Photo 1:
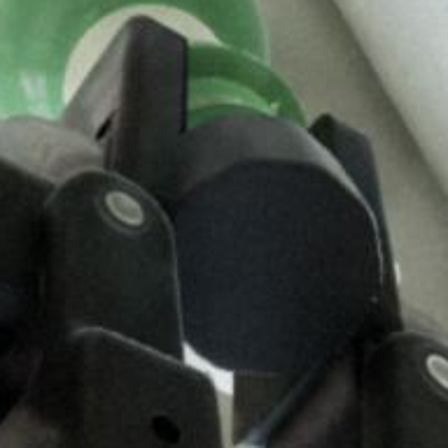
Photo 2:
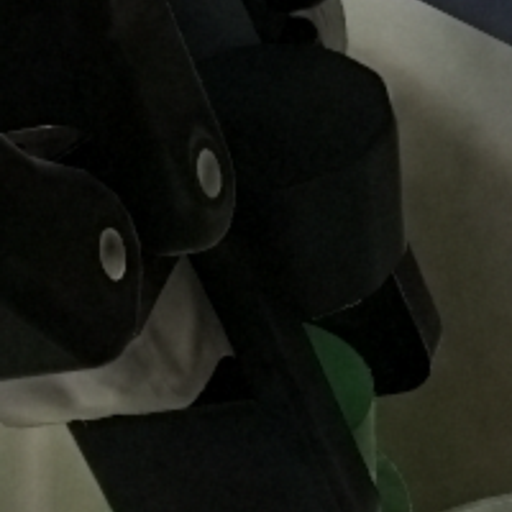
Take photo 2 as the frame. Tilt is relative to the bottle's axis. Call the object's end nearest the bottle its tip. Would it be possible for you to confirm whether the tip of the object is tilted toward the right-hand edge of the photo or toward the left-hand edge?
It is tilted toward the right-hand edge.
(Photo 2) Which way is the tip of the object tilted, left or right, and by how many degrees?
Right, 6 degrees
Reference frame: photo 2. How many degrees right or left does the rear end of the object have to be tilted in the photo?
6° right.
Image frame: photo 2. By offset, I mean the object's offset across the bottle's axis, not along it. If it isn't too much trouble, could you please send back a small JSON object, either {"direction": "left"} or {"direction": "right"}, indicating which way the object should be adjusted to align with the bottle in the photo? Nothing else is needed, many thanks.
{"direction": "left"}
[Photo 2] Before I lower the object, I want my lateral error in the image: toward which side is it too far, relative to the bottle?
The right.
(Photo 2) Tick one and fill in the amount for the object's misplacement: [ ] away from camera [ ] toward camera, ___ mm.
Away from camera, 1.3 mm
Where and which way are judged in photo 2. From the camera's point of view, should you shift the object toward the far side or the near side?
The near side
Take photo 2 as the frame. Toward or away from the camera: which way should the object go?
Toward the camera
